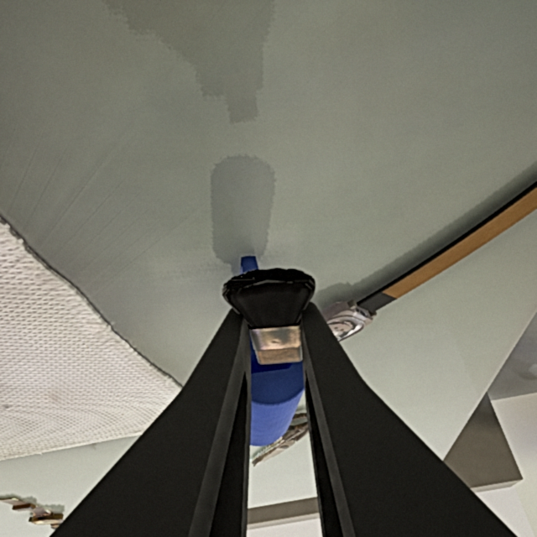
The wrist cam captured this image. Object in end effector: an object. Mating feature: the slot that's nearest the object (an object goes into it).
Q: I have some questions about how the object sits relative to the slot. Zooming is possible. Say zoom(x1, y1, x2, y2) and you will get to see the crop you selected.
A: zoom(180, 210, 430, 460)
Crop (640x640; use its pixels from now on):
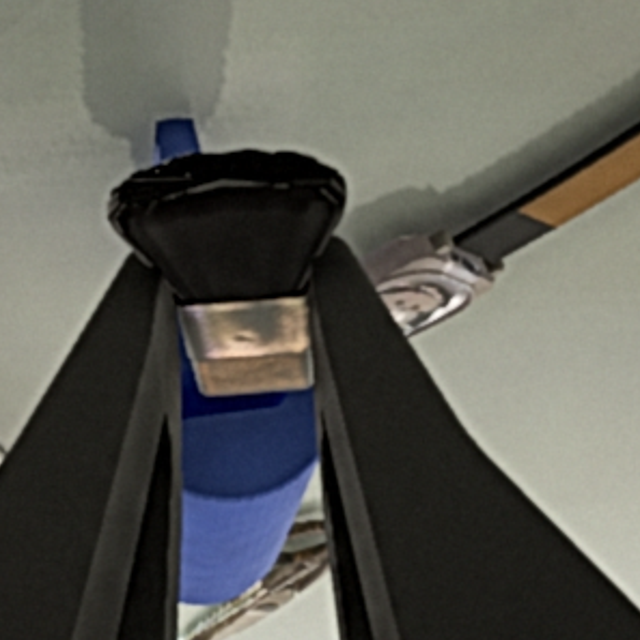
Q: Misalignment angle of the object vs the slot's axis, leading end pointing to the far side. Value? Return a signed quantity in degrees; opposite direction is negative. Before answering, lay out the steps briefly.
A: Leading end at [256, 380]
30 mm back along its center line: [232, 238]
If it were straight, that would be at [297, 232]
The difference has a component of 18.1 px to the near side
At about 9.88 px/mm, that's 18.1 / 9.88 = 1.8 mm
Its rear end leans asin(1.8 / 30) = 3° that way, so its leading end points to the far side
Final answer: 3
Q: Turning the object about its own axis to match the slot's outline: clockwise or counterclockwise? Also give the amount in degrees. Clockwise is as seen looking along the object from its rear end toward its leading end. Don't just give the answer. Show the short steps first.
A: Across its leading end, its midline runs from [200, 385] to [312, 376]
Matched to the slot, that would run from [201, 391] to [311, 369]
So it's rolled about 8° clockwise
Final answer: counterclockwise, 8°
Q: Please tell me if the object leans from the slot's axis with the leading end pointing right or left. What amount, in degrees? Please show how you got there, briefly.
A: Leading end at [256, 380]
30 mm back along its center line: [232, 238]
If it were straight, that would be at [297, 232]
The difference has a component of 61.0 px left
At about 11.77 px/mm, that's 61.0 / 11.77 = 5.2 mm
Its rear end leans asin(5.2 / 30) = 10° that way, so its leading end points right
Final answer: right, 10°
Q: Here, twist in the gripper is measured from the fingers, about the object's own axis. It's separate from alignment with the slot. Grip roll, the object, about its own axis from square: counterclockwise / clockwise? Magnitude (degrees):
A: counterclockwise, 1°
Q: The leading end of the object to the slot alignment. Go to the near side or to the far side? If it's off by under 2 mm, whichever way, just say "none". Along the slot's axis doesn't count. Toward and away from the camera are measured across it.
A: far side
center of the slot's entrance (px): [225, 389]
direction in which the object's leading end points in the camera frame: [0.09, 0.57, 0.82]
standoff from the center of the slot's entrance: 22.6 mm
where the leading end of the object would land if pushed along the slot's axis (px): [235, 458]
